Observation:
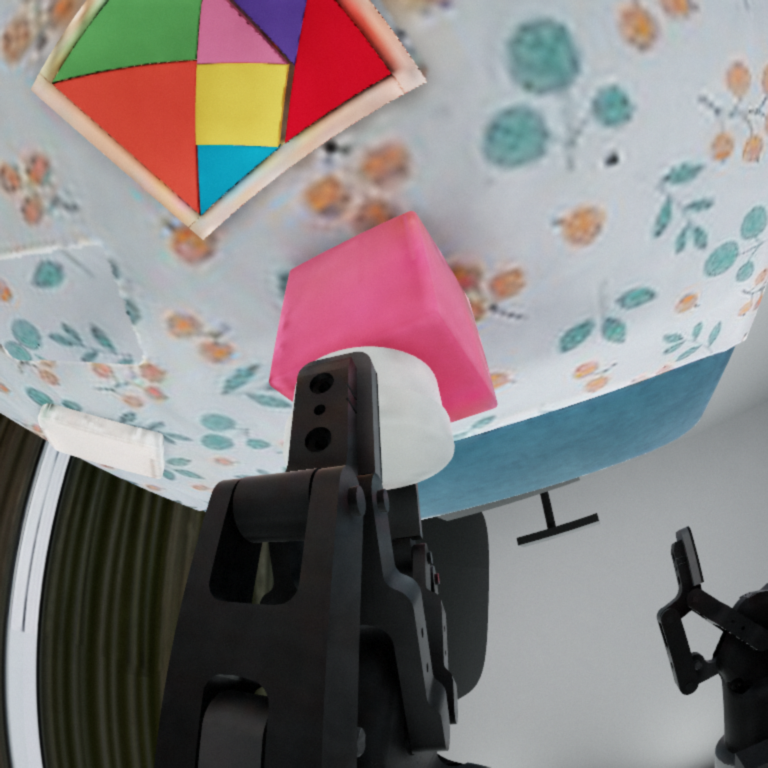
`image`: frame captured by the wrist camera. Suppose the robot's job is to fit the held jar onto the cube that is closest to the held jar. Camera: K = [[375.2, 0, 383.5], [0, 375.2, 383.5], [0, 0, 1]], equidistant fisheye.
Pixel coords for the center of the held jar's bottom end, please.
(366, 390)
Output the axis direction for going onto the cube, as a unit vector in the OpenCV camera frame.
[-0.06, -0.81, 0.59]
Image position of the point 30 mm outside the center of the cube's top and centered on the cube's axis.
(398, 466)
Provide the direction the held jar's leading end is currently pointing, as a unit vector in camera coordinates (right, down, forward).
[-0.07, -0.79, 0.61]
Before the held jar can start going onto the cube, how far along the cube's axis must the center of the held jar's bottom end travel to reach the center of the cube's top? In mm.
3.5 mm
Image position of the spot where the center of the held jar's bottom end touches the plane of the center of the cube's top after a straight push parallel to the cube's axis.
(366, 383)
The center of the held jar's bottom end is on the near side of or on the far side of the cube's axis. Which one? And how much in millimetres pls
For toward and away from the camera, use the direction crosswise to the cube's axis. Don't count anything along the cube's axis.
near side, 11.2 mm
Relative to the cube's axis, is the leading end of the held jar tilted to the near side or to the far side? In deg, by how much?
far side, 2 degrees
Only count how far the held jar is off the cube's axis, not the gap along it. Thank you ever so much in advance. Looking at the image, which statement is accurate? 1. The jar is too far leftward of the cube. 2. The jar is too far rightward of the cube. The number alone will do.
1
